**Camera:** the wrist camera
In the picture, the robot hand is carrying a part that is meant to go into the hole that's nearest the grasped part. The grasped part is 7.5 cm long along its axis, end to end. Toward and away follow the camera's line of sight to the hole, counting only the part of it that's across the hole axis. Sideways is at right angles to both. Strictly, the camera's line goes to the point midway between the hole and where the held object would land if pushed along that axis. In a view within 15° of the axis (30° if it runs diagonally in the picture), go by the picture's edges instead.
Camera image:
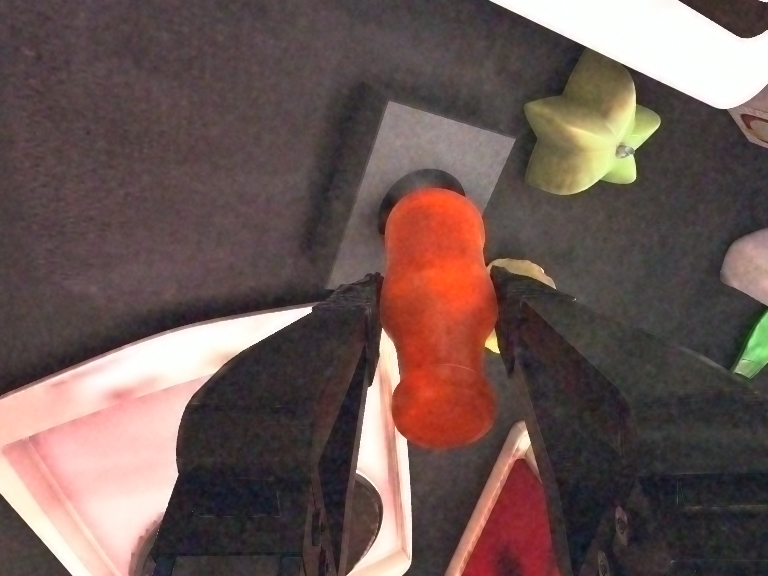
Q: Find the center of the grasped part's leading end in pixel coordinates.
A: [434, 228]
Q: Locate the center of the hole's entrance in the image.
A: [423, 214]
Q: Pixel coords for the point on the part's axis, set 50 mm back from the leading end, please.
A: [440, 337]
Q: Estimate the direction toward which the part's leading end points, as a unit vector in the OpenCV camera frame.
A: [0.04, -0.61, 0.79]
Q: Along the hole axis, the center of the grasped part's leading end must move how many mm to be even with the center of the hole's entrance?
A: 9 mm
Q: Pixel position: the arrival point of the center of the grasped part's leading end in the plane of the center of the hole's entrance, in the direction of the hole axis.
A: [422, 216]
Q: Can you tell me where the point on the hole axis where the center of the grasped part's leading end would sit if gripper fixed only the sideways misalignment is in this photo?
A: [435, 226]
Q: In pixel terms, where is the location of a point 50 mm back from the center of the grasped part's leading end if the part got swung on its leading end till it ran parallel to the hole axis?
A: [524, 319]
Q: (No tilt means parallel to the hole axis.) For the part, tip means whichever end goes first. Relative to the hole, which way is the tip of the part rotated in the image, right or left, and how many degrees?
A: Right, 20 degrees
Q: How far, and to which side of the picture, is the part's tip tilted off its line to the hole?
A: 20° to the right
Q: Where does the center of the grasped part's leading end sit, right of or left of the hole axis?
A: left
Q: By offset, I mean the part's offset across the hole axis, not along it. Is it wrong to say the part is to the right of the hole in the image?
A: Yes
